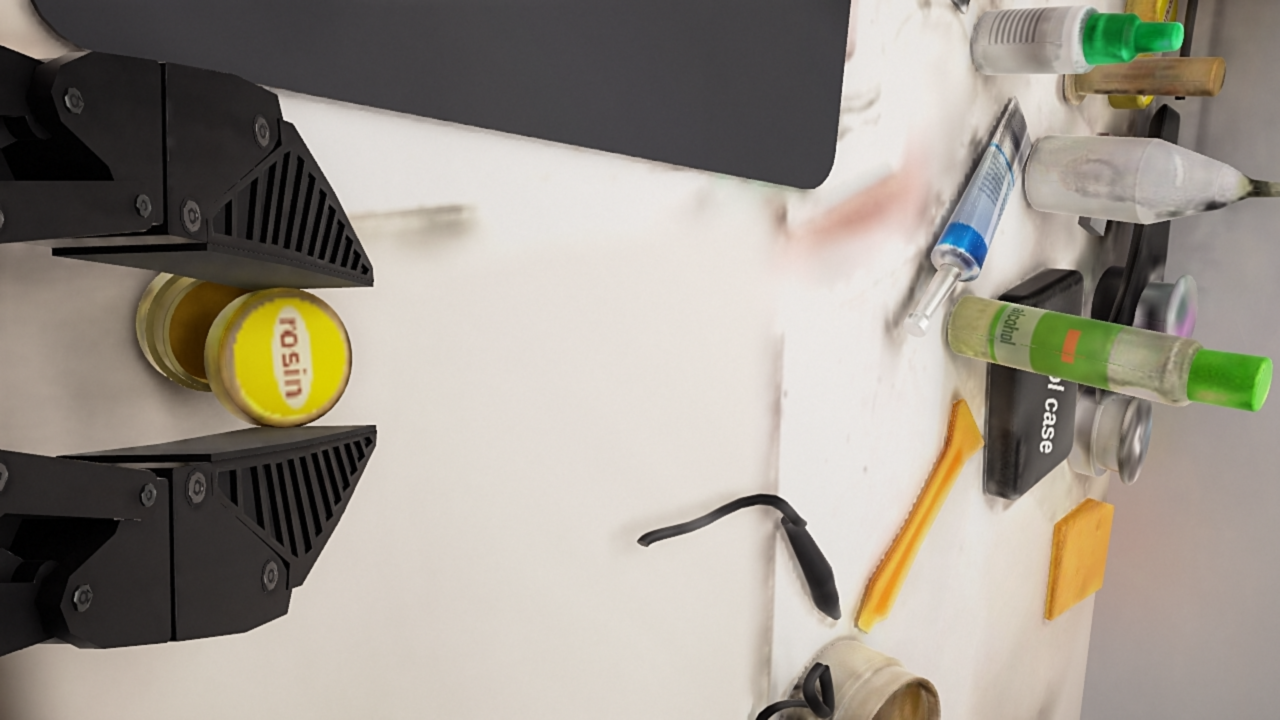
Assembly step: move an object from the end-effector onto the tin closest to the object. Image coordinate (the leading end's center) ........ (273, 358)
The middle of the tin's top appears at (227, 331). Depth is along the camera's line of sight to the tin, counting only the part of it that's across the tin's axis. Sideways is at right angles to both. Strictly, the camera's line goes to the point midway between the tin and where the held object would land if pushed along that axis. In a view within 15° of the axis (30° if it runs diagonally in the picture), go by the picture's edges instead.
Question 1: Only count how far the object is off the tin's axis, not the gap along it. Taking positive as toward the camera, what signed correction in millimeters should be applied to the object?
+7 mm

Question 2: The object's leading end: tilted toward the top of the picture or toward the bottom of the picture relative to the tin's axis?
down

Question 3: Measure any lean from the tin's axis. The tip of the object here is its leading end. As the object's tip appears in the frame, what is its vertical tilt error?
Tip tilted down

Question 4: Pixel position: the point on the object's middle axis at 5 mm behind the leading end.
(284, 357)

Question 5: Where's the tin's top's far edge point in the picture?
(280, 356)

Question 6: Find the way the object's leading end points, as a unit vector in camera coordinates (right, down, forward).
[-0.73, 0.02, 0.68]

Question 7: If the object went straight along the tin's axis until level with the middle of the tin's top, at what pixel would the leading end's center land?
(254, 349)

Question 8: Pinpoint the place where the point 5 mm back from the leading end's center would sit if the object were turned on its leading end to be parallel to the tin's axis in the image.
(283, 362)

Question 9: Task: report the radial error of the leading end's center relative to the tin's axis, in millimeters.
7
